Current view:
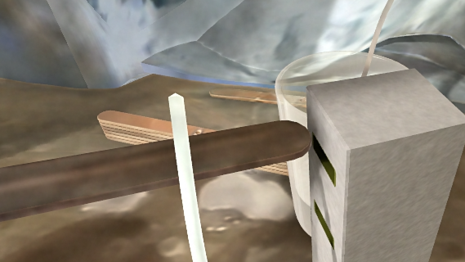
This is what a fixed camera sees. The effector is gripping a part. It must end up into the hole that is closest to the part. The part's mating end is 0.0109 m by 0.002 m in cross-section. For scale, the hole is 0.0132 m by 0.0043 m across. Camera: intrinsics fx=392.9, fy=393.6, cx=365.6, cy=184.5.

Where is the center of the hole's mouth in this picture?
(323, 158)
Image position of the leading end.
(310, 135)
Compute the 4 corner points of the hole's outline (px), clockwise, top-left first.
(313, 133), (334, 170), (334, 185), (313, 148)
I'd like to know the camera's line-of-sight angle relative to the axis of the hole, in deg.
75°
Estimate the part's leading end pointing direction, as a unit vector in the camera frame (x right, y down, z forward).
[0.90, -0.23, 0.38]
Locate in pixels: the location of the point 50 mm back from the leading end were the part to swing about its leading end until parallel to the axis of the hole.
(31, 193)
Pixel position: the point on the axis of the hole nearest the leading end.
(317, 159)
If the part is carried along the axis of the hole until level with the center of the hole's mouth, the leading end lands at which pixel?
(316, 133)
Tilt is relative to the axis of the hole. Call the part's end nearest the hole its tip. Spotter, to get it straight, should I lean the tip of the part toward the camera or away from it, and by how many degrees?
Toward the camera, 2°
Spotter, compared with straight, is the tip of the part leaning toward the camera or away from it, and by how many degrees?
Away from the camera, 2°
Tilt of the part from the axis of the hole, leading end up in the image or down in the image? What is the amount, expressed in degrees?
Down, 1°
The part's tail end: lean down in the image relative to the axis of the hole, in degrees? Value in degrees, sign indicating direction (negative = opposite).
-1
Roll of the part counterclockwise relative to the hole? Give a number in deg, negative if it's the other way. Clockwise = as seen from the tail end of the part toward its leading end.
-7
